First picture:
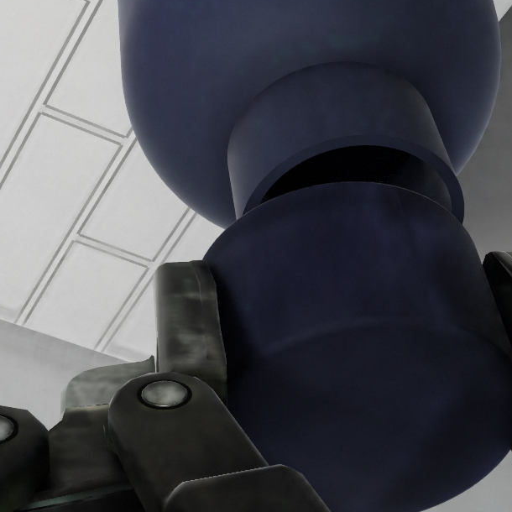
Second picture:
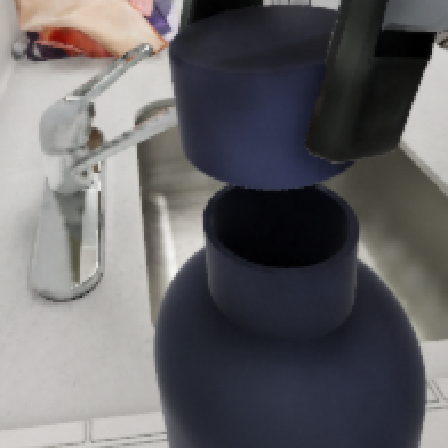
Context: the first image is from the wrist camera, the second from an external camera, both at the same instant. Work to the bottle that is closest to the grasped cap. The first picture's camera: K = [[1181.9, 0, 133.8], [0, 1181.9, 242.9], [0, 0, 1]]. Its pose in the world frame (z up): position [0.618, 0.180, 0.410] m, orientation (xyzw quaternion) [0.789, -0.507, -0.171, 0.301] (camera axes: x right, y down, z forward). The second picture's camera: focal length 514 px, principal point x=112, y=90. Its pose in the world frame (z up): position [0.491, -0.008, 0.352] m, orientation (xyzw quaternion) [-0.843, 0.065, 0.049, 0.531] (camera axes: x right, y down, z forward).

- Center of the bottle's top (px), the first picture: x=351, y=226
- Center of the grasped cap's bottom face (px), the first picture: x=333, y=289
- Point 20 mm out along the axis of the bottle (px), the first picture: x=374, y=311
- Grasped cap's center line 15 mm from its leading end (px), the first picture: x=349, y=364
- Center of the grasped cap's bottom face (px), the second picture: x=268, y=137
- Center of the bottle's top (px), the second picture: x=277, y=218
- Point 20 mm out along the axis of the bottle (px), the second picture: x=276, y=150
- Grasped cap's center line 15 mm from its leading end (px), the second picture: x=265, y=83
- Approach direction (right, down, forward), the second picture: [0.15, 0.89, 0.43]
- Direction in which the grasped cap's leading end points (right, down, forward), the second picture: [0.18, 0.89, 0.43]
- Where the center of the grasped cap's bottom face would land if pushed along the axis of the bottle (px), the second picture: x=269, y=199
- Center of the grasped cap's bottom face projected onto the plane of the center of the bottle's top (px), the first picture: x=314, y=209
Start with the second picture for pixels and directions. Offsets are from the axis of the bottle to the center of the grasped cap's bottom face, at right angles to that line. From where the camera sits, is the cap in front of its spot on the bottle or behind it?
behind
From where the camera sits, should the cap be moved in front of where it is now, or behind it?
in front
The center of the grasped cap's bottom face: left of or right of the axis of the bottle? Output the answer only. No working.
Left
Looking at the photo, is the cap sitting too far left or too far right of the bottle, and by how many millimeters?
Too far left, 1.7 mm
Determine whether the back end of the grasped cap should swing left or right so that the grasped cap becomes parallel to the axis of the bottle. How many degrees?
1 degree right
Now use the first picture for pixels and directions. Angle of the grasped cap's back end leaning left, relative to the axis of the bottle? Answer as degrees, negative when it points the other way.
1
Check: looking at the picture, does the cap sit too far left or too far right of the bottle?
Too far left
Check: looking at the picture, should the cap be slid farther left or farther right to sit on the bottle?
Farther right
